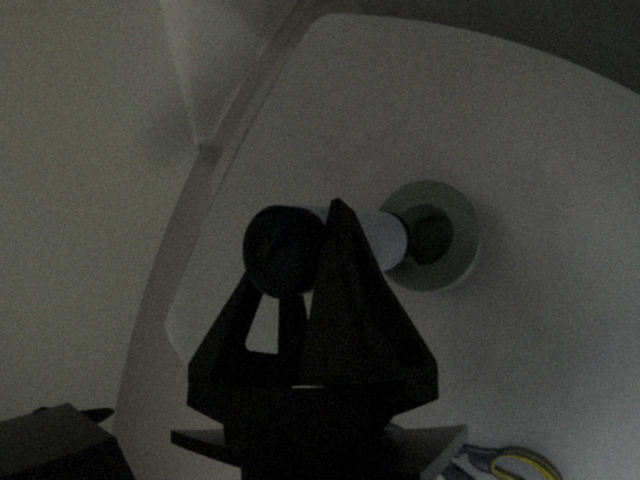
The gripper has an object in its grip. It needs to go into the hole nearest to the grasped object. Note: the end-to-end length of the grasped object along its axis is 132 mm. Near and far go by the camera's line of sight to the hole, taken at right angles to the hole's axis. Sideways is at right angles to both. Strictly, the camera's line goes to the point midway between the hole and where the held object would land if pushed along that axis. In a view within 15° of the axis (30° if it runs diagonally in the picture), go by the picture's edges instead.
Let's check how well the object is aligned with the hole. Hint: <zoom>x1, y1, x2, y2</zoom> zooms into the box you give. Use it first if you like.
<zoom>180, 60, 510, 390</zoom>
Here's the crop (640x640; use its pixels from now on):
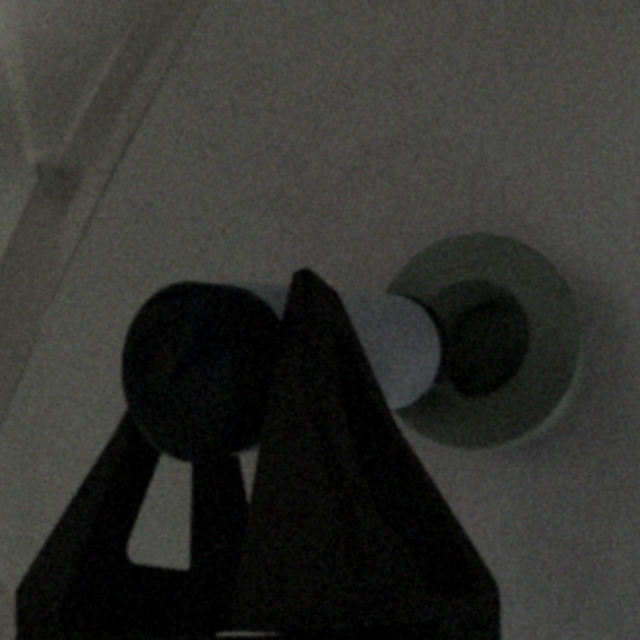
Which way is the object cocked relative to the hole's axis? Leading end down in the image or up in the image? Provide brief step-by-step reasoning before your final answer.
Leading end at [395, 350]
50 mm back along its center line: [340, 358]
If it were straight, that would be at [336, 329]
The difference has a component of 24.9 px down in the image
At about 3.22 px/mm, that's 24.9 / 3.22 = 7.7 mm
Its back end leans asin(7.7 / 50) = 9° that way, so its leading end points up in the image
Answer: Up
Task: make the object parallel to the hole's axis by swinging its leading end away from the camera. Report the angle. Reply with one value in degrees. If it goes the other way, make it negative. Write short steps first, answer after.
Leading end at [395, 350]
50 mm back along its center line: [340, 358]
If it were straight, that would be at [336, 329]
The difference has a component of 14.2 px toward the camera
At about 2.84 px/mm, that's 14.2 / 2.84 = 5.0 mm
Its back end leans asin(5.0 / 50) = 6° that way, so its leading end points away from the camera
Answer: -6
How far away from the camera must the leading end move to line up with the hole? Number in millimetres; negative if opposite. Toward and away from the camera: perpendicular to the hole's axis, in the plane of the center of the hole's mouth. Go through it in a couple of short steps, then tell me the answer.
Leading end at [395, 350], hole at [471, 338]
Gap along the axis ≈ 4.5 mm
Pushed straight in, it lands at [400, 352]
Its miss has a component of 58.6 px away from the camera
Scale that way ≈ 2.45 px/mm
Offset = 58.6 / 2.45 = 23.9 mm
Answer: -23.9
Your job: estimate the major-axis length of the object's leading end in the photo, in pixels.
112
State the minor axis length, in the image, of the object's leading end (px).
104
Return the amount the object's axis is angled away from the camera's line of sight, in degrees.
20
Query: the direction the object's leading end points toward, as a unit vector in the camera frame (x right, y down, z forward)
[0.53, -0.04, 0.85]
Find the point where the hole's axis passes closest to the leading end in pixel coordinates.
[468, 336]
